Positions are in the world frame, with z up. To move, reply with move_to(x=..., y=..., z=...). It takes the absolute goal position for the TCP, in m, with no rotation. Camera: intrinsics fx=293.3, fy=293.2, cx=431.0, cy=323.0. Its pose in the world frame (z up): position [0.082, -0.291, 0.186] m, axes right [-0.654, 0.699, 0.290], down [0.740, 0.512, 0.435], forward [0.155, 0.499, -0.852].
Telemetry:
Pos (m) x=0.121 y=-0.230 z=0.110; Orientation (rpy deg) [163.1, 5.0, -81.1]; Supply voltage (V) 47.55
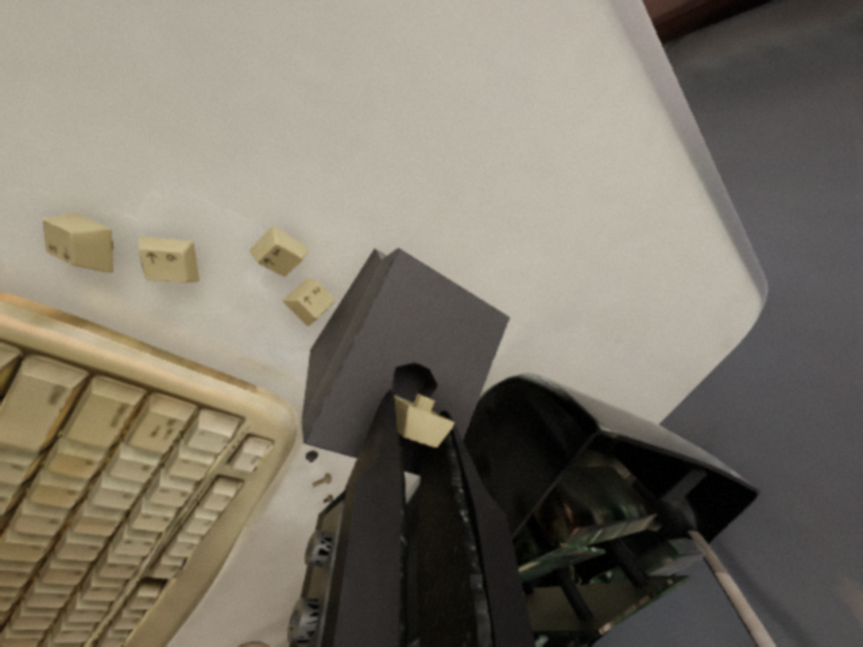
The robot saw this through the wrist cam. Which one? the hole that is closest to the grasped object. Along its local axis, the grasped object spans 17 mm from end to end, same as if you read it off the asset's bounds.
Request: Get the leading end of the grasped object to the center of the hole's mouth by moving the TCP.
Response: move_to(x=0.114, y=-0.231, z=0.104)

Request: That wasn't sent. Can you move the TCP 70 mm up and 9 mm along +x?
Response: move_to(x=0.130, y=-0.230, z=0.180)

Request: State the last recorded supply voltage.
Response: 47.55 V
